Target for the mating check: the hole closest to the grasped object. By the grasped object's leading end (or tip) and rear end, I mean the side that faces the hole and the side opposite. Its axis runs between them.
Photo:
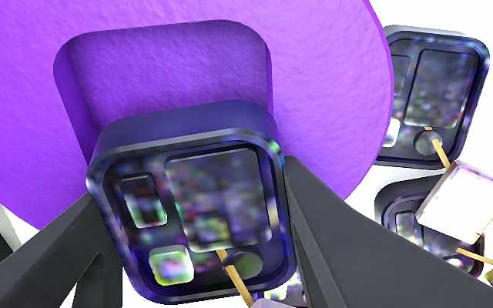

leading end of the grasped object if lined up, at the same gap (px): (176, 141)
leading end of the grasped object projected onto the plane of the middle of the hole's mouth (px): (201, 186)
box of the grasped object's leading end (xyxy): [84, 89, 294, 272]
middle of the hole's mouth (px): (176, 135)
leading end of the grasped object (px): (201, 193)
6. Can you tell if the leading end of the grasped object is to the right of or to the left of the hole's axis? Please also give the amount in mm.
right, 6 mm
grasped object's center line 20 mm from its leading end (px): (200, 256)
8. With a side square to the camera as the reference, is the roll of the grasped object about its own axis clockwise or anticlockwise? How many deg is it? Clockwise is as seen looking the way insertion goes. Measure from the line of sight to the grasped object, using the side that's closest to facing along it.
anticlockwise, 12°
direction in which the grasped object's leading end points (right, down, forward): [-0.07, -0.58, 0.81]
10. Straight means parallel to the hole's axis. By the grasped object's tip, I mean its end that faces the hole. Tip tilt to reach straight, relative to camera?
5° toward the camera.
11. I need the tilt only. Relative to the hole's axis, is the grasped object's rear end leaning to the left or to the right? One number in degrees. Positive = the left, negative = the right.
1
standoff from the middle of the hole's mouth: 2 mm
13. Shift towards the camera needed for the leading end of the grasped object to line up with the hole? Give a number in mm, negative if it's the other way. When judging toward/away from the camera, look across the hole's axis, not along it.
16
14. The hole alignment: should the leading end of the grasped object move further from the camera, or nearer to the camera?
nearer
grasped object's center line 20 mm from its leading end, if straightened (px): (202, 261)
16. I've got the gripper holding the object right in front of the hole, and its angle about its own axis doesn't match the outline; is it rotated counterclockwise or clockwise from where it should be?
It's rotated 4° counterclockwise from where it should be.
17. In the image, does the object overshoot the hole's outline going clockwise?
No.
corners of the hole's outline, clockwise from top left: (37, 36), (269, 14), (276, 205), (109, 222)
